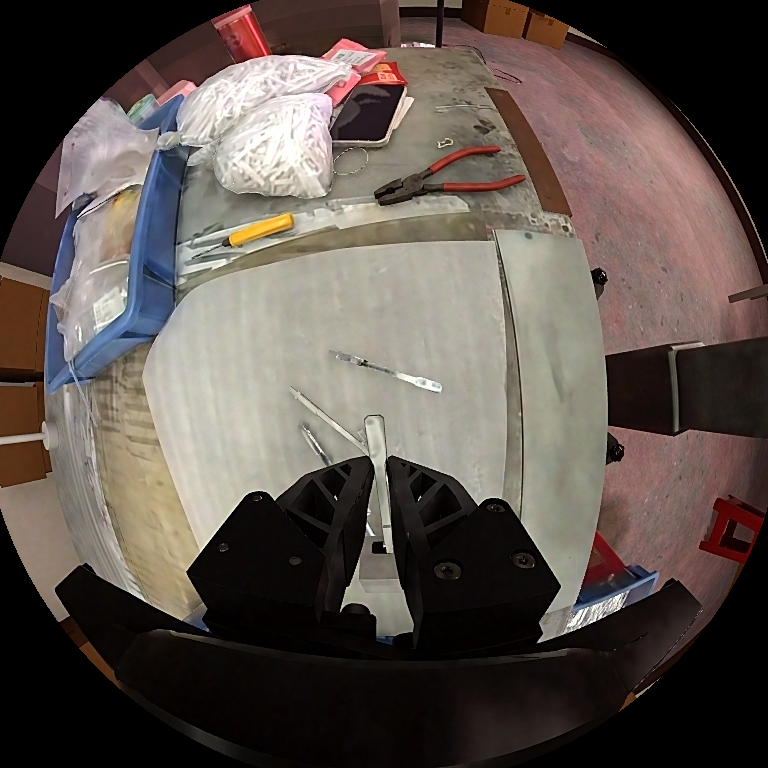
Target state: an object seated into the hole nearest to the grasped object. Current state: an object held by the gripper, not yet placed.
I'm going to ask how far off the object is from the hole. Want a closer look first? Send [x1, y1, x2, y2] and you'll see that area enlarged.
[310, 510, 410, 610]
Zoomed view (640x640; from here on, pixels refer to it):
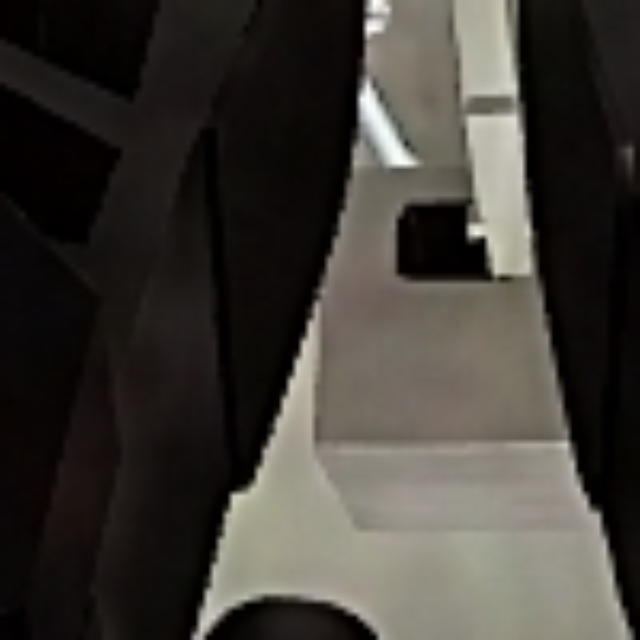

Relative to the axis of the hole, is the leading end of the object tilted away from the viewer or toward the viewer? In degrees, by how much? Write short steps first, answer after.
Leading end at (511, 263)
30 mm back along its center line: (490, 106)
If it were straight, that would be at (491, 135)
The difference has a component of 30.0 px away from the viewer
At about 10.0 px/mm, that's 30.0 / 10.0 = 3.0 mm
Its back end leans asin(3.0 / 30) = 6° that way, so its leading end points toward the viewer
=> toward, 6°

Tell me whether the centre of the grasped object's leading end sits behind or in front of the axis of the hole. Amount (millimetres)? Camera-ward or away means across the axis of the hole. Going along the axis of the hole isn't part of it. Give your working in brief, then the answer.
Leading end at (511, 263), hole at (460, 240)
Gap along the axis ≈ 5.6 mm
Pushed straight in, it lands at (514, 283)
Its miss has a component of 51.8 px toward the viewer
Scale that way ≈ 8.59 px/mm
Offset = 51.8 / 8.59 = 6.0 mm
=> in front, 6.0 mm

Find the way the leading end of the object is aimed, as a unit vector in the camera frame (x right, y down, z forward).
[0.07, 0.89, 0.46]

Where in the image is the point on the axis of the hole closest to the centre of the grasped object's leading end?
(455, 219)
